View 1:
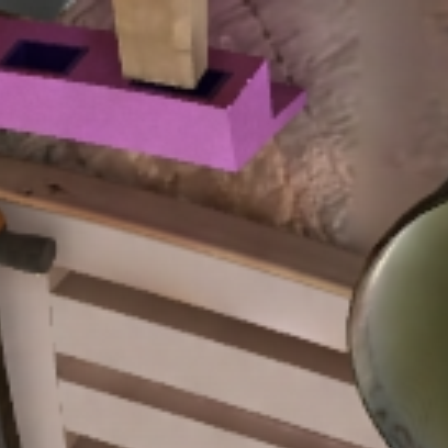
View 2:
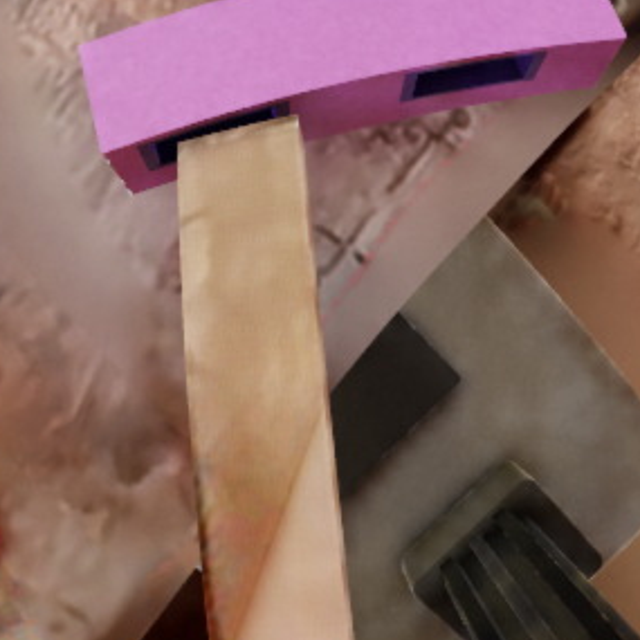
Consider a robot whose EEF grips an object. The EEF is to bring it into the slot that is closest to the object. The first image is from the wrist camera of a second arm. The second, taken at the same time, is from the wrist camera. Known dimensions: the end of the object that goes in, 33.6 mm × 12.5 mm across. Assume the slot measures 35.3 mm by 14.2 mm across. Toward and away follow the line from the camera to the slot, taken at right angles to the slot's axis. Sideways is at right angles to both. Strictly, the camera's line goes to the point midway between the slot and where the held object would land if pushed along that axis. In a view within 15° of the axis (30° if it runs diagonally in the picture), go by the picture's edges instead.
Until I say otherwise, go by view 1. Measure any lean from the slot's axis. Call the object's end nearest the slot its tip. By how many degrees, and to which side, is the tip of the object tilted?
2° to the left

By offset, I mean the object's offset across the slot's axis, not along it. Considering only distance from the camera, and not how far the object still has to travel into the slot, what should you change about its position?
Move it closer to the camera

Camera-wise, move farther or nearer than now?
Nearer

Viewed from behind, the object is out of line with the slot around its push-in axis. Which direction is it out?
Counterclockwise

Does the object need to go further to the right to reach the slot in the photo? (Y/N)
Y

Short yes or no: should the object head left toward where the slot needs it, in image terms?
No

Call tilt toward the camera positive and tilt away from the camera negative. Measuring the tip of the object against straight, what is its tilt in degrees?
-12°

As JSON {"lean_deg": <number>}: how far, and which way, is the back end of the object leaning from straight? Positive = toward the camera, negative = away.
{"lean_deg": 12}
